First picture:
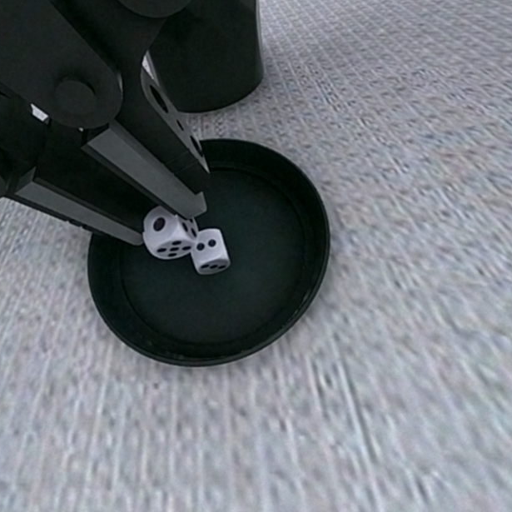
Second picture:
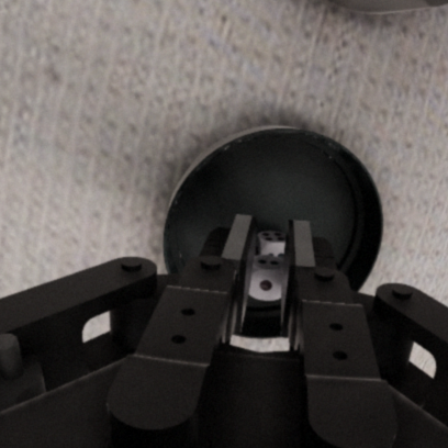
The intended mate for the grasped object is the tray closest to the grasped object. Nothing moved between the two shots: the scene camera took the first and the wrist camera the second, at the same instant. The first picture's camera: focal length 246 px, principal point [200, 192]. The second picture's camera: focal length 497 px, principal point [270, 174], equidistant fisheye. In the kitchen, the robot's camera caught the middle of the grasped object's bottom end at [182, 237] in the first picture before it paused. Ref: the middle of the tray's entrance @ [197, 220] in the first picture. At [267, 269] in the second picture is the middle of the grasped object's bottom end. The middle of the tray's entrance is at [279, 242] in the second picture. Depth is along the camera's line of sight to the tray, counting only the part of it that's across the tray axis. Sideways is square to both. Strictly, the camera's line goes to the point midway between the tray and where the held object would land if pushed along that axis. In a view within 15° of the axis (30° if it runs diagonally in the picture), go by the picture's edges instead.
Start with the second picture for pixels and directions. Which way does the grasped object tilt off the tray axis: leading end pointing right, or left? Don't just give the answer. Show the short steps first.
Leading end at [267, 269]
10 mm back along its center line: [266, 283]
If it were straight, that would be at [274, 282]
The difference has a component of 7.7 px left
At about 3.06 px/mm, that's 7.7 / 3.06 = 2.5 mm
Its back end leans asin(2.5 / 10) = 14° that way, so its leading end points right
Final answer: Right
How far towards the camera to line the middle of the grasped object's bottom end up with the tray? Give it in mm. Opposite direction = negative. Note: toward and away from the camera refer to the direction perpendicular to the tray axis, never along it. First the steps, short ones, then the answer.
The second picture: leading end at [267, 269], tray at [279, 242]
The first picture: leading end at [182, 237], tray at [197, 220]
Let g be the gap along the axis, d the offset away from the second picture's camera, and s the offset to the right in the second picture
s ≈ -8.3 mm
In the second picture it looks 5.5 mm out along the axis: 0.46 g + 0.89 d + 0.05 s = 5.5
In the first picture it looks -2.4 mm out along the axis: 0.55 g - 0.77 d + 0.32 s = -2.4
Solving: g = 5.7 mm, d = 3.7 mm
Final answer: 3.7
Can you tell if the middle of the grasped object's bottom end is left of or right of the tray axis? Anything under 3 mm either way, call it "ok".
Left
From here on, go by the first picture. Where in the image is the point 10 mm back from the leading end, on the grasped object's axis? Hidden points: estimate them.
[162, 225]
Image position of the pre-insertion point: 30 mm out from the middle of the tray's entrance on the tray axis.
[167, 160]
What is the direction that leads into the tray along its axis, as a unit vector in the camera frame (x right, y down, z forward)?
[0.23, 0.58, 0.78]
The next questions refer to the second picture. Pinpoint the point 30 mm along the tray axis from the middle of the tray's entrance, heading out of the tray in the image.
[304, 281]
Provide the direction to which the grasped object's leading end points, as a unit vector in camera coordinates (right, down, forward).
[0.04, -0.28, 0.96]
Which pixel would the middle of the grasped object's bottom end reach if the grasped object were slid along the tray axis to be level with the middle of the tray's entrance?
[263, 262]
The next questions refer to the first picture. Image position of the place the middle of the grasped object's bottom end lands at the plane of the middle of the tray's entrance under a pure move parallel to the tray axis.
[187, 245]
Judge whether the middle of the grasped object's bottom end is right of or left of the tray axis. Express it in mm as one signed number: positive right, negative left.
-6.8
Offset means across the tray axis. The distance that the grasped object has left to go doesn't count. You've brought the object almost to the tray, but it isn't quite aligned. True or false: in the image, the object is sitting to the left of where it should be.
True
